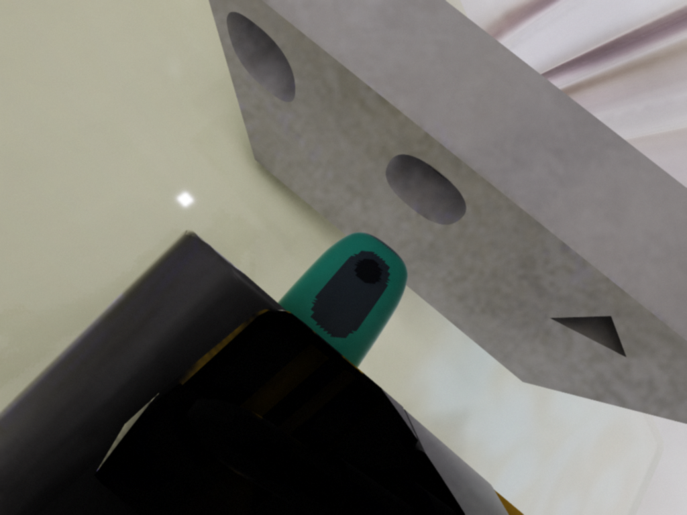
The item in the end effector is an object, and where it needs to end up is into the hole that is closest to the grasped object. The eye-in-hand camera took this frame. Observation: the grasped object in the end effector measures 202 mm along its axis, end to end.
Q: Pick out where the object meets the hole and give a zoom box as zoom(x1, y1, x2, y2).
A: zoom(210, 90, 510, 390)
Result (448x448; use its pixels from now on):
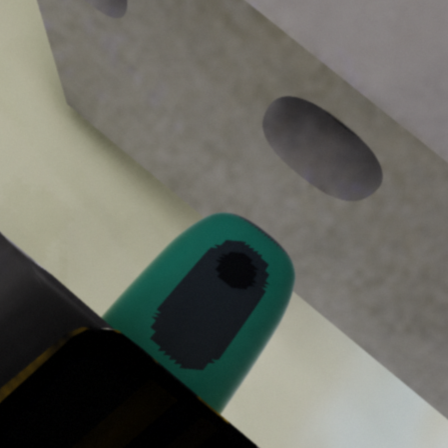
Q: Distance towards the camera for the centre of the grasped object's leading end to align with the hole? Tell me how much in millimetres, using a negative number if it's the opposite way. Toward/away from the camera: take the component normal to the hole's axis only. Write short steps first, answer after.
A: Leading end at (260, 236), hole at (318, 152)
Gap along the axis ≈ 26.2 mm
Pushed straight in, it lands at (328, 153)
Its miss has a component of 5.8 px nearer to the camera
Scale that way ≈ 2.43 px/mm
Offset = 5.8 / 2.43 = 2.4 mm
So: -2.4
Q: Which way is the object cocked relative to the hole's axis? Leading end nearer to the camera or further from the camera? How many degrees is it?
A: Further, 2°
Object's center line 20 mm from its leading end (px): (203, 308)
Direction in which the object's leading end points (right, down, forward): [0.61, -0.74, 0.27]
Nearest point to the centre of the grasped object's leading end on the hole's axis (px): (251, 233)
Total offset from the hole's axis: 3.1 mm
